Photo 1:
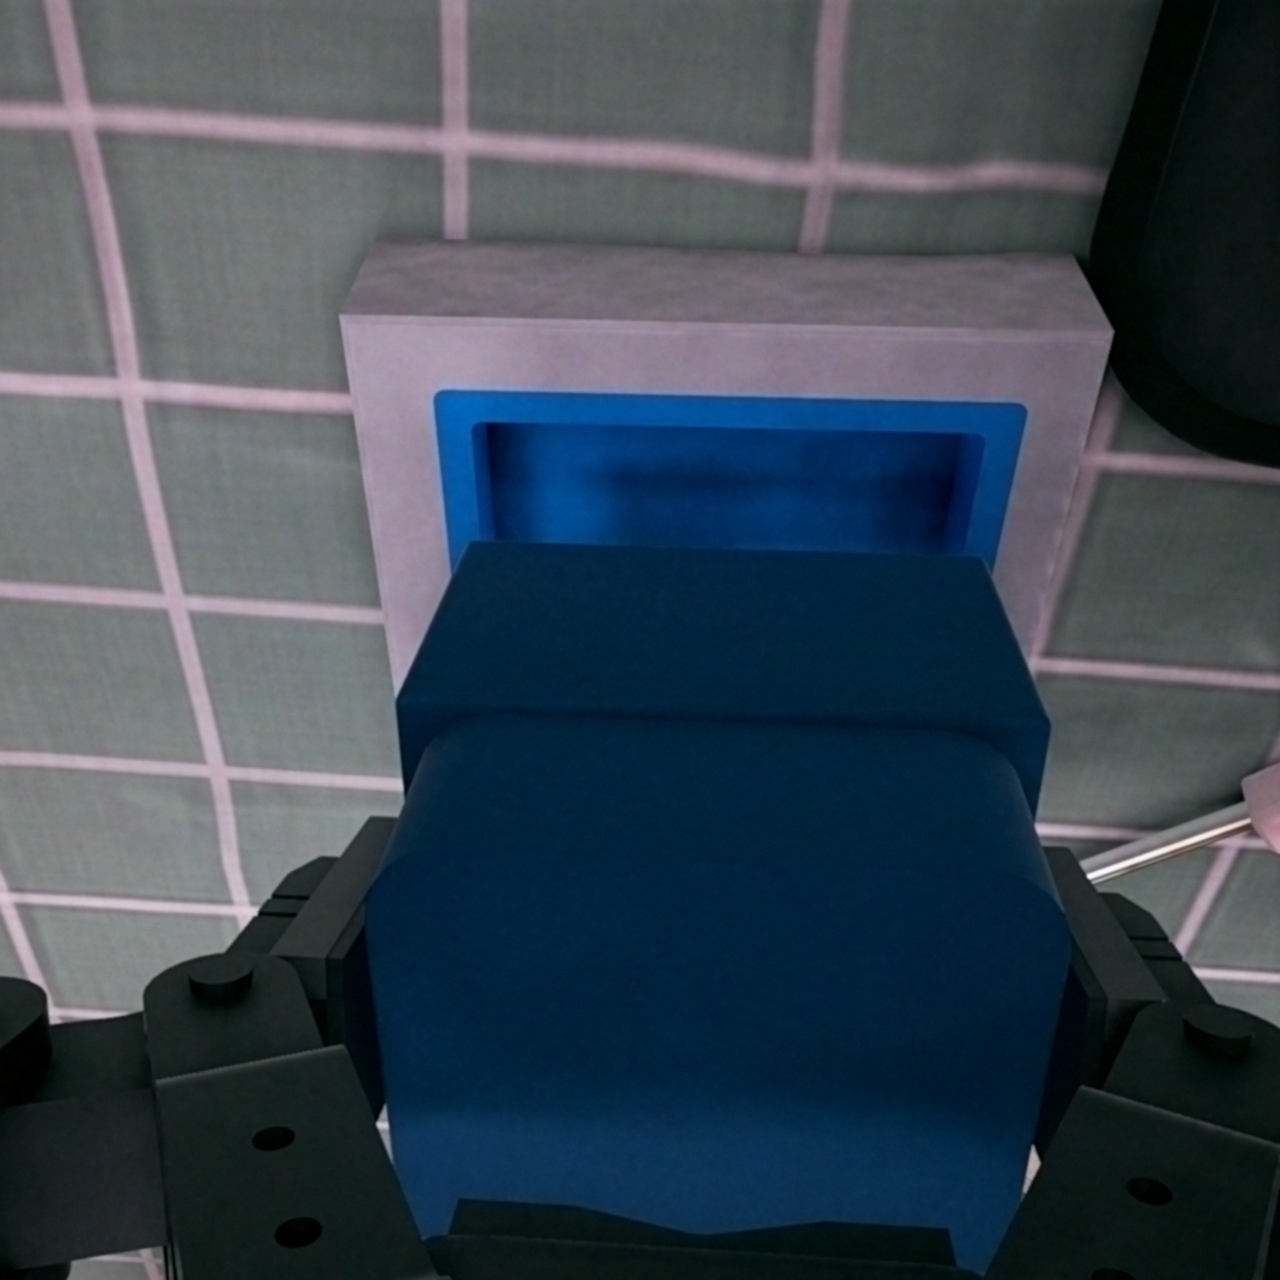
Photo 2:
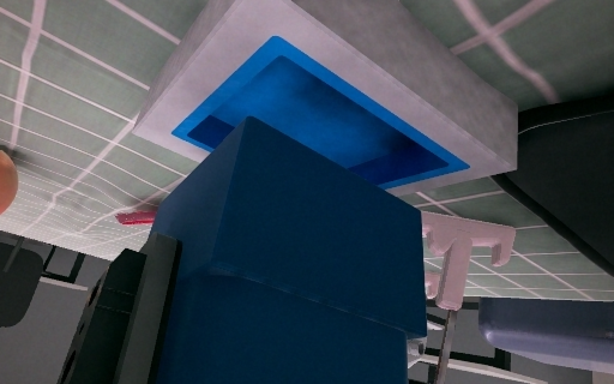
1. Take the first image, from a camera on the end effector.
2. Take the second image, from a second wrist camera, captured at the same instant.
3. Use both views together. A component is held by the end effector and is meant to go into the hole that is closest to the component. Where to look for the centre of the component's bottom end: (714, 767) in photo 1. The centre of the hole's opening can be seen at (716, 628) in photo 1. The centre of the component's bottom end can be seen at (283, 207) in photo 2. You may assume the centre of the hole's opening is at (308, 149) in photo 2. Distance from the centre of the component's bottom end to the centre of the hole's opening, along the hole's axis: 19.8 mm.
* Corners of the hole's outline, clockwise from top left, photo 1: (470, 421), (987, 433), (914, 796), (500, 783)
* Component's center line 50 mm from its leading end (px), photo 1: (707, 1044)
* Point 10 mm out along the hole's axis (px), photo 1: (717, 675)
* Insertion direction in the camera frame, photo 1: [0.03, -0.63, 0.77]
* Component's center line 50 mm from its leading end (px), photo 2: (257, 370)
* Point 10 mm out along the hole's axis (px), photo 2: (302, 176)
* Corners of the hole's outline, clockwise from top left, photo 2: (185, 135), (281, 53), (451, 165), (323, 199)
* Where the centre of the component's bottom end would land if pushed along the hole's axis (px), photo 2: (296, 154)
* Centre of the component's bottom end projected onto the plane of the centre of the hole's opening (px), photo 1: (713, 669)
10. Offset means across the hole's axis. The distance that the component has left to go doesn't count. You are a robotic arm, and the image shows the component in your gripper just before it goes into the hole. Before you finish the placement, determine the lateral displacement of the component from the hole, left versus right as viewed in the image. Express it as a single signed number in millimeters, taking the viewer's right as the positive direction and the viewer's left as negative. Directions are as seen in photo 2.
-3.8 mm
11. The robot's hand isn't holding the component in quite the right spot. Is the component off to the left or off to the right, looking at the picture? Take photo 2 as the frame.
It's off to the left.
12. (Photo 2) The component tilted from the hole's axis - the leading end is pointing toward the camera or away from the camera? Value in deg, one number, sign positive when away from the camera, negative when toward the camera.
11
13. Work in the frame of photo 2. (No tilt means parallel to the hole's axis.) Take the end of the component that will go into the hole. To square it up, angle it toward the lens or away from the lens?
Toward the lens
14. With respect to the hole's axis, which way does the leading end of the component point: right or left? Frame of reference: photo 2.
Left
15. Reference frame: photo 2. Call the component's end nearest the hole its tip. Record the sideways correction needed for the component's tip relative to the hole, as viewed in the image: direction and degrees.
Right, 4°
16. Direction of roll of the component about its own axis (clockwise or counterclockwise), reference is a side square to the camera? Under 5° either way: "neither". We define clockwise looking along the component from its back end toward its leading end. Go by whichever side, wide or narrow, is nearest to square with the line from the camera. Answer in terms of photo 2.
Clockwise
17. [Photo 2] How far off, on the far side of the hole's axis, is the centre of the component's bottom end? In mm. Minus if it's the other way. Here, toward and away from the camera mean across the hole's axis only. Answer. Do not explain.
6.5
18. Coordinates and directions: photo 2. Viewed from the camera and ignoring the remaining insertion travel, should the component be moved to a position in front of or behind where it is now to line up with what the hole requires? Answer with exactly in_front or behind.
in_front
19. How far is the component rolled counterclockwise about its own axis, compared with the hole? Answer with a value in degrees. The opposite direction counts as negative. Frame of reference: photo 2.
1
